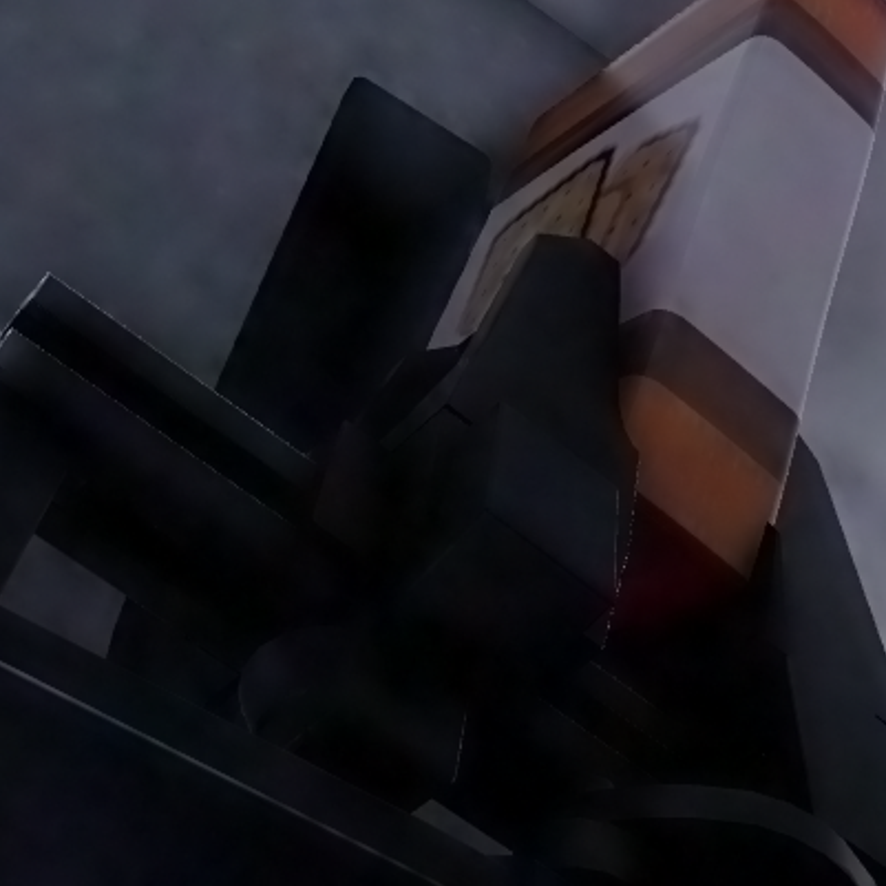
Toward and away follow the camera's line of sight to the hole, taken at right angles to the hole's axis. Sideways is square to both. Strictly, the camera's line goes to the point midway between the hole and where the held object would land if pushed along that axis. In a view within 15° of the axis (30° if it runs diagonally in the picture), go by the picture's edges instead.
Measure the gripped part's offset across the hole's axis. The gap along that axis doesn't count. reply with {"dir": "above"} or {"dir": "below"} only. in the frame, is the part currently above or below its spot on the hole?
{"dir": "below"}

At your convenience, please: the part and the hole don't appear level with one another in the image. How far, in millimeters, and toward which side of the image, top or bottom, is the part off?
Toward the bottom, 9.0 mm

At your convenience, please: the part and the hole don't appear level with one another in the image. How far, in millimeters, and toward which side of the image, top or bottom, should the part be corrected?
Toward the top, 9.0 mm

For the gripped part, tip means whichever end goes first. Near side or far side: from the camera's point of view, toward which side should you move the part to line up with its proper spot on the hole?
Near side

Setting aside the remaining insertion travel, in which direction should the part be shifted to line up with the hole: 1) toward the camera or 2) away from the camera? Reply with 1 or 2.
1

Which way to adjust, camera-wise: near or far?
Near.

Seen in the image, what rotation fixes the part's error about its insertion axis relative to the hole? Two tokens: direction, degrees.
anticlockwise 6

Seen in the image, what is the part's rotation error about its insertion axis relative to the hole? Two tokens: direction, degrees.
clockwise 6

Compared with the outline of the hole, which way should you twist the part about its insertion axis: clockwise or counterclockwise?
Twist it counterclockwise.
